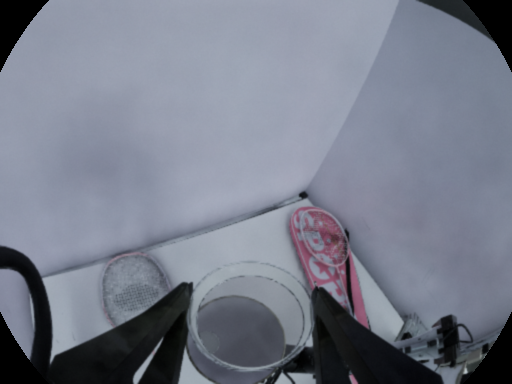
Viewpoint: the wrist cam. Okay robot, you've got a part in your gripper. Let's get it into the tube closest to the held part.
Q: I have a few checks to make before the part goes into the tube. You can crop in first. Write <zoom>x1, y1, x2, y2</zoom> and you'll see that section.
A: <zoom>120, 164, 340, 384</zoom>
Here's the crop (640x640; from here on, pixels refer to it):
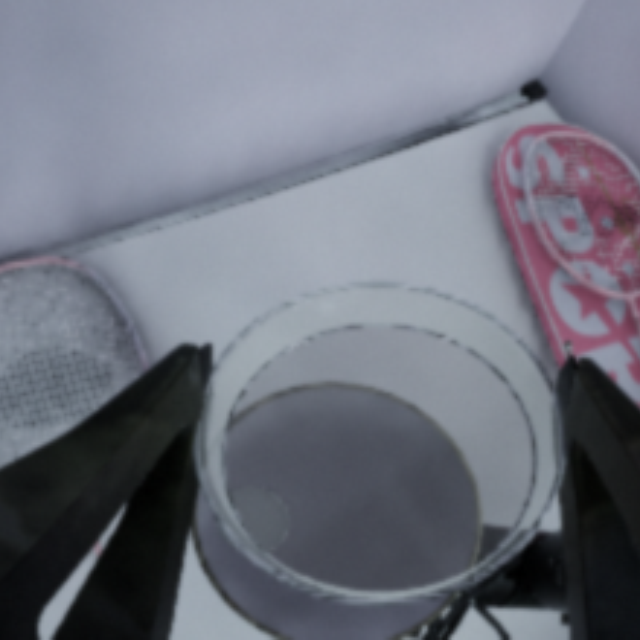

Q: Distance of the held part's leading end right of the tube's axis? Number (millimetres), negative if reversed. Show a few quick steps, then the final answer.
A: Leading end at (379, 449), tube at (342, 516)
Gap along the axis ≈ 19.5 mm
Pushed straight in, it lands at (357, 460)
Its miss has a component of 13.8 px right
Scale that way ≈ 4.51 px/mm
Offset = 13.8 / 4.51 = 3.1 mm
Answer: 3.1

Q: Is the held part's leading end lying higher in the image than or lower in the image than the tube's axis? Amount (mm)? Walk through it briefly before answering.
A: Leading end at (379, 449), tube at (342, 516)
Gap along the axis ≈ 19.5 mm
Pushed straight in, it lands at (357, 460)
Its miss has a component of 56.6 px up in the image
Scale that way ≈ 4.2 px/mm
Offset = 56.6 / 4.2 = 13.5 mm
Answer: Higher, 13.5 mm

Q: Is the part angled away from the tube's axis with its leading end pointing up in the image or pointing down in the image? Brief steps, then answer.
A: Leading end at (379, 449)
10 mm back along its center line: (379, 430)
If it were straight, that would be at (393, 442)
The difference has a component of 11.2 px up in the image
At about 5.2 px/mm, that's 11.2 / 5.2 = 2.2 mm
Its tail end leans asin(2.2 / 10) = 13° that way, so its leading end points down in the image
Answer: Down
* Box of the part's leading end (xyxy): [221, 324, 536, 599]
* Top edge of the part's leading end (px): (380, 324)
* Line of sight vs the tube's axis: 11 deg
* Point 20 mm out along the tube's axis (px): (363, 514)
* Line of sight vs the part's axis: 21 deg
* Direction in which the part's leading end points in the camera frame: [-0.03, 0.85, 0.53]
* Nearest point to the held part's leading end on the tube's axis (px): (362, 514)
